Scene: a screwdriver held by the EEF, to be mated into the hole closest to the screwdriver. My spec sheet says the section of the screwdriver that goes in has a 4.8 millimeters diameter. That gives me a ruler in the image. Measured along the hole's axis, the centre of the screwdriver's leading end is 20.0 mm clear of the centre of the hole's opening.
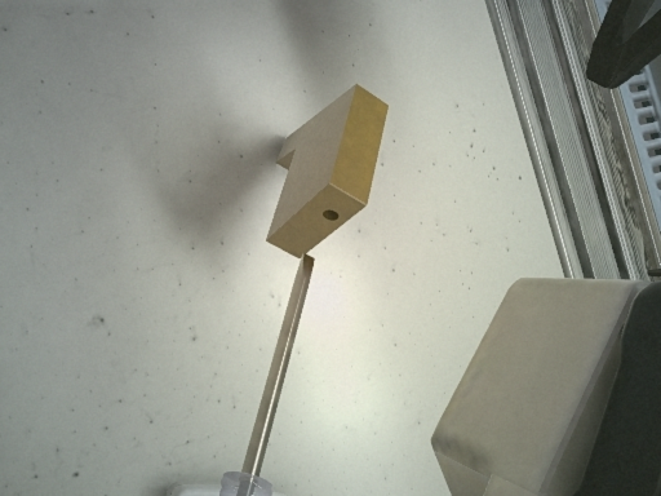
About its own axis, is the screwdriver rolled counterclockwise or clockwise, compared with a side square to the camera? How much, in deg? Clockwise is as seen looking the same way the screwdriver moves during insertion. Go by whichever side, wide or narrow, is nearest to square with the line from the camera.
Unclear from this view: probably between 49.0° clockwise and 14.0° clockwise. I'd look again from closer, or from another side.

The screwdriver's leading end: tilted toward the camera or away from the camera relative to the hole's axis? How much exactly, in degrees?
0.2° toward

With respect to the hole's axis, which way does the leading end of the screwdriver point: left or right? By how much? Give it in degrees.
0.1° left

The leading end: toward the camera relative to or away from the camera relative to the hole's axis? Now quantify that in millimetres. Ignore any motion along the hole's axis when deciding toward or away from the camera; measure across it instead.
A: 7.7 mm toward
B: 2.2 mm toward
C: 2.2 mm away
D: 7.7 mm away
B

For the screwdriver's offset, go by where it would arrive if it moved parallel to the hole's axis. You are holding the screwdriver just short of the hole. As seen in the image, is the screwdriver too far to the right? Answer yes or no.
No

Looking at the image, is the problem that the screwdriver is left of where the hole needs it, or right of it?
It's left of it.
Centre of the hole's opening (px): (330, 215)
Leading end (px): (308, 255)
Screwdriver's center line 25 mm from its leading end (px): (290, 323)
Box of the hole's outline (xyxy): [322, 209, 338, 220]
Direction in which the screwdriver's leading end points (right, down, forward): [0.20, -0.80, 0.57]
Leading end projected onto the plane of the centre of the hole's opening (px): (321, 208)
